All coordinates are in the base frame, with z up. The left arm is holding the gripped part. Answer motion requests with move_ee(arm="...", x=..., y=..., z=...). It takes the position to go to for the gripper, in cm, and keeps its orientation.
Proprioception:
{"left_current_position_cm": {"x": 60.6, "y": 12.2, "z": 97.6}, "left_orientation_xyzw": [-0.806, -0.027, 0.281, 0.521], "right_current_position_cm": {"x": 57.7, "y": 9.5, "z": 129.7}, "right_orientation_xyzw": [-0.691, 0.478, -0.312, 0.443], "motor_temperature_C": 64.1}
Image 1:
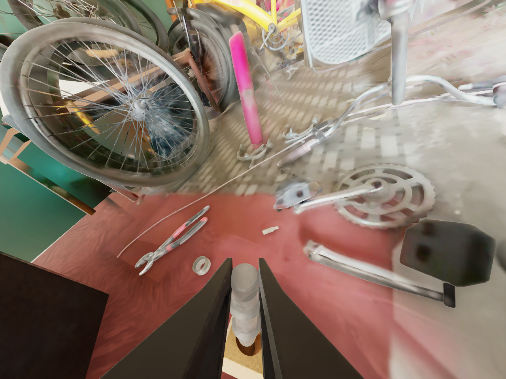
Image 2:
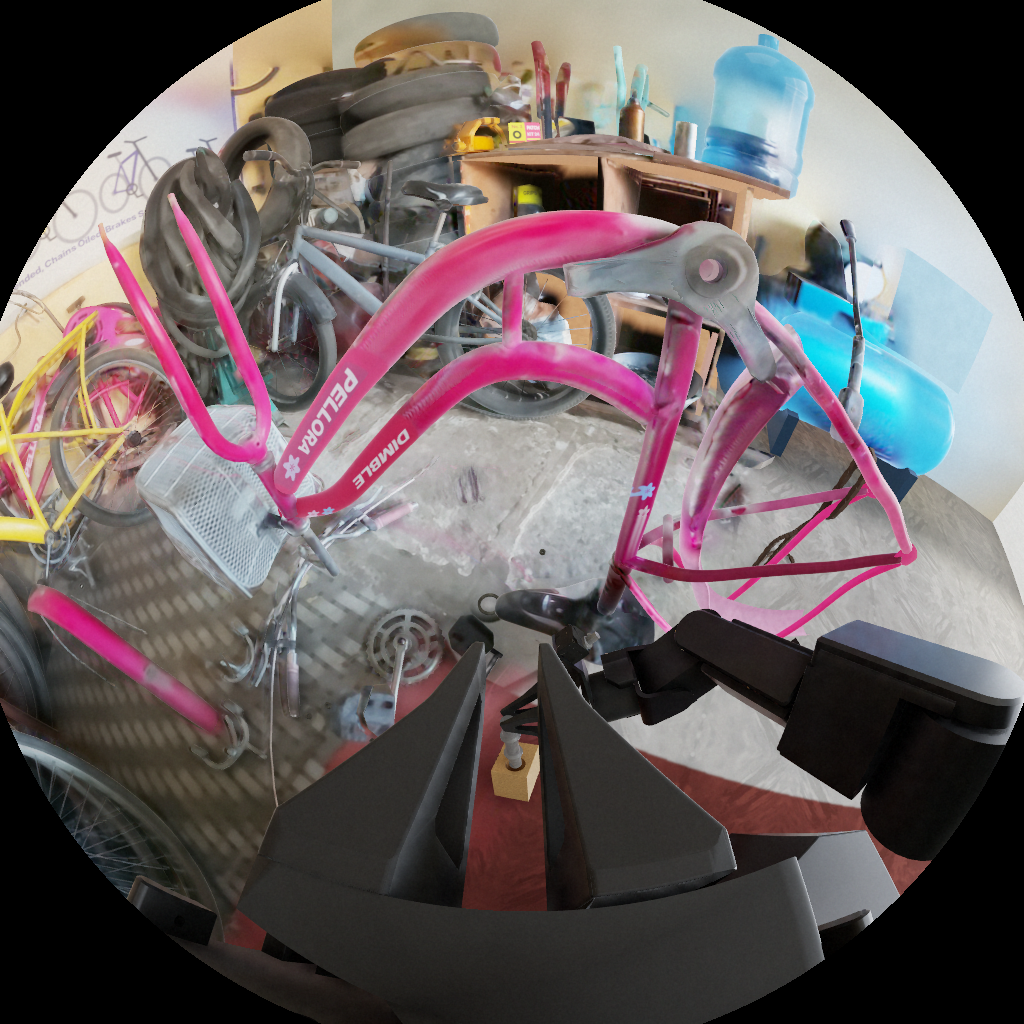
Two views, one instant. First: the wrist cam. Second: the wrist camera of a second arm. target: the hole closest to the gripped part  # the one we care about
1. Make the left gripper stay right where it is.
move_ee(arm="left", x=60.6, y=12.2, z=97.6)
